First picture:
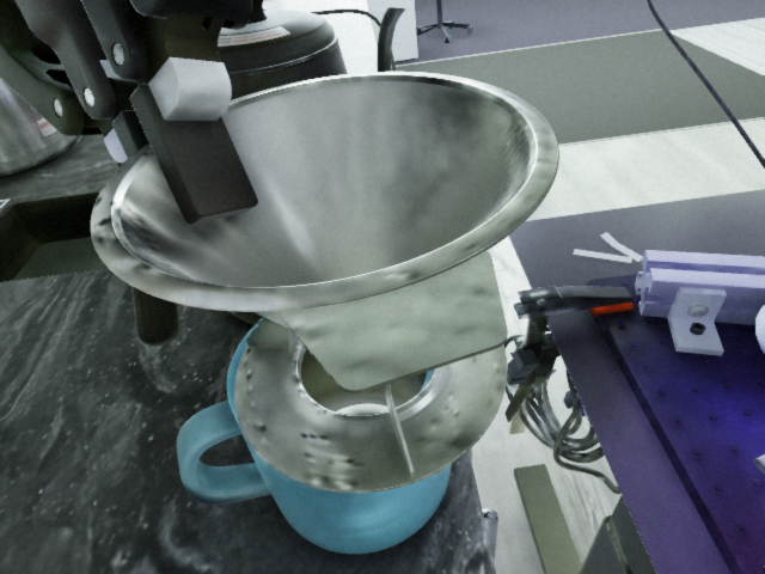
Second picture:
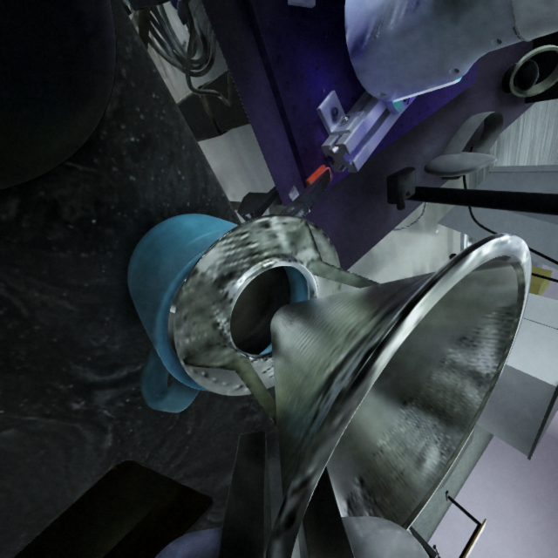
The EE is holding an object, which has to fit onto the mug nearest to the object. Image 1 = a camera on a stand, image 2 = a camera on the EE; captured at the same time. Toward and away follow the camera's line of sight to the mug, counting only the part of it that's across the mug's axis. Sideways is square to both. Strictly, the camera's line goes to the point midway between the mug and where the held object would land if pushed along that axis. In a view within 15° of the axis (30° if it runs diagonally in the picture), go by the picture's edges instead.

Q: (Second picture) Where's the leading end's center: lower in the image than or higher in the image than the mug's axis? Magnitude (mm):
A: Higher, 11 mm

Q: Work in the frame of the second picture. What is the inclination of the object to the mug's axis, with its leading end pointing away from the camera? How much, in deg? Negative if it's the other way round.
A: -1

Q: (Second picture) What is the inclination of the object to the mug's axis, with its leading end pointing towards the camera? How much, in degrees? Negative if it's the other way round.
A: +1

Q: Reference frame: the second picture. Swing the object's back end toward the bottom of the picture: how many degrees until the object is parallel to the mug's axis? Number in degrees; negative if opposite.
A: -1

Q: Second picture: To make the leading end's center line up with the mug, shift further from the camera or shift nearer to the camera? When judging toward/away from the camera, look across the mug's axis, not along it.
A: Nearer
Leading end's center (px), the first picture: (368, 360)
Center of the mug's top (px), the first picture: (333, 355)
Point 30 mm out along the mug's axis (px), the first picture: (318, 296)
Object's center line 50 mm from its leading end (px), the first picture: (345, 251)
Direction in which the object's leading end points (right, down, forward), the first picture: [0.12, 0.74, 0.67]
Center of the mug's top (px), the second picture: (245, 318)
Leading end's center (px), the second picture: (272, 311)
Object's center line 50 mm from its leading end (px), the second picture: (346, 366)
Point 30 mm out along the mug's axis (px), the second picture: (280, 349)
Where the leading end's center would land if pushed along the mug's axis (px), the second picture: (270, 309)
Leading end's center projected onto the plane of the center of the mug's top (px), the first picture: (369, 363)

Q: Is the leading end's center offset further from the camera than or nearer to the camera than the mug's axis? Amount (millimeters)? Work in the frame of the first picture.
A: Nearer, 8 mm

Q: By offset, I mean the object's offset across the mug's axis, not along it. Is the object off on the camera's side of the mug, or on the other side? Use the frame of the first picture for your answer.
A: the camera's side
